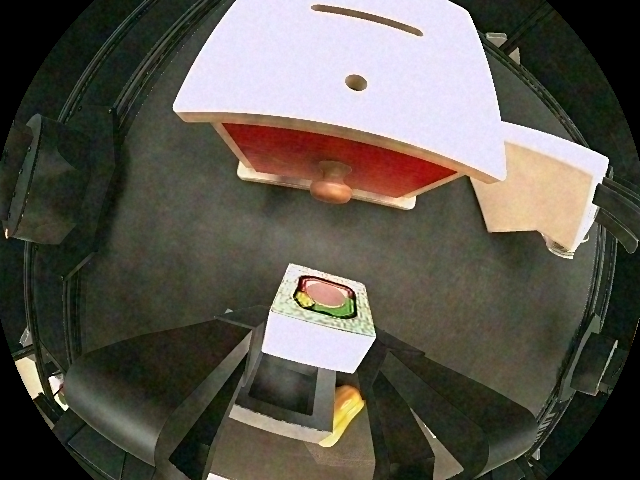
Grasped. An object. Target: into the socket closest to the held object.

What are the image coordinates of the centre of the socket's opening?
(286, 381)
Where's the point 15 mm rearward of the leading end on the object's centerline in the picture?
(321, 307)
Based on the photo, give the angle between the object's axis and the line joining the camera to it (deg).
47.8
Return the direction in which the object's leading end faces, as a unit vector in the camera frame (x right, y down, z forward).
[-0.28, 0.90, 0.33]
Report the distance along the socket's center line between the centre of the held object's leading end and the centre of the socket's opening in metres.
0.0563 m
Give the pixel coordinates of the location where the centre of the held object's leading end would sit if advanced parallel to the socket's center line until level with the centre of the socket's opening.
(278, 390)
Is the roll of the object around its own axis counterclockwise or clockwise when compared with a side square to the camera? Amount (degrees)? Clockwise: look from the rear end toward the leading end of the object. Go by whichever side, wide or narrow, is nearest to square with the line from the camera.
9.3 degrees counterclockwise
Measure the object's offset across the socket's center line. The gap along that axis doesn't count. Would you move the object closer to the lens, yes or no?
No
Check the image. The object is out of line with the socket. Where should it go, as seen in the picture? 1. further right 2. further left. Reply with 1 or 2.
1
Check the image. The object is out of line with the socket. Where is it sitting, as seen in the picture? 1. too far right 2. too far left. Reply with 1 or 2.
2
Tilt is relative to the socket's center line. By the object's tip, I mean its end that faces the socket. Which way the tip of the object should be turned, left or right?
It should be turned to the left.
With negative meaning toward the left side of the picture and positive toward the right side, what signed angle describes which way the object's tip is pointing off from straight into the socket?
+6.1°
